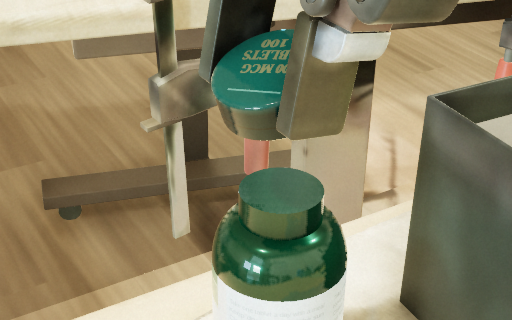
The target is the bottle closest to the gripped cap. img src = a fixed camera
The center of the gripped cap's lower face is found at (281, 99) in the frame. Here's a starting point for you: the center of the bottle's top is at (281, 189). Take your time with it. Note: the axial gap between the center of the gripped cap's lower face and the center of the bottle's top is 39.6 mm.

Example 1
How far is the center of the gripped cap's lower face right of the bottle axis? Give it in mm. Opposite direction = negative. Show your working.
Bottom at (281, 99), bottle at (281, 189)
Gap along the axis ≈ 39.6 mm
Pushed straight on, it lands at (278, 202)
Its miss has a component of 2.7 px left
Scale that way ≈ 2.86 px/mm
Offset = 2.7 / 2.86 = 0.9 mm
=> -0.9

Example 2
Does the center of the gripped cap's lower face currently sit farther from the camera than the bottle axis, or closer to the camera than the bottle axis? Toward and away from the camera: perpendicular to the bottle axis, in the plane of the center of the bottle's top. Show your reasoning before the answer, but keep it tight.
Bottom at (281, 99), bottle at (281, 189)
Gap along the axis ≈ 39.6 mm
Pushed straight on, it lands at (278, 202)
Its miss has a component of 12.6 px closer to the camera
Scale that way ≈ 1.57 px/mm
Offset = 12.6 / 1.57 = 8.0 mm
=> Closer

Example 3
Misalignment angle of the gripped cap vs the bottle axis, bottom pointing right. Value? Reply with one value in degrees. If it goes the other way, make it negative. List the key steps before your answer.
Bottom at (281, 99)
10 mm back along its center line: (273, 75)
If it were straight, that would be at (282, 71)
The difference has a component of 8.6 px left
At about 3.18 px/mm, that's 8.6 / 3.18 = 2.7 mm
Its rear end leans asin(2.7 / 10) = 16° that way, so its bottom points right
=> 16

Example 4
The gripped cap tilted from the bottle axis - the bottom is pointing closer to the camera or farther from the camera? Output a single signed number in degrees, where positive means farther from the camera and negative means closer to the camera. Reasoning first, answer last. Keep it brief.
Bottom at (281, 99)
10 mm back along its center line: (273, 75)
If it were straight, that would be at (282, 71)
The difference has a component of 2.8 px closer to the camera
At about 1.34 px/mm, that's 2.8 / 1.34 = 2.1 mm
Its rear end leans asin(2.1 / 10) = 12° that way, so its bottom points farther from the camera
=> 12
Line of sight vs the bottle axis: 57 degrees
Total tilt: 20 degrees
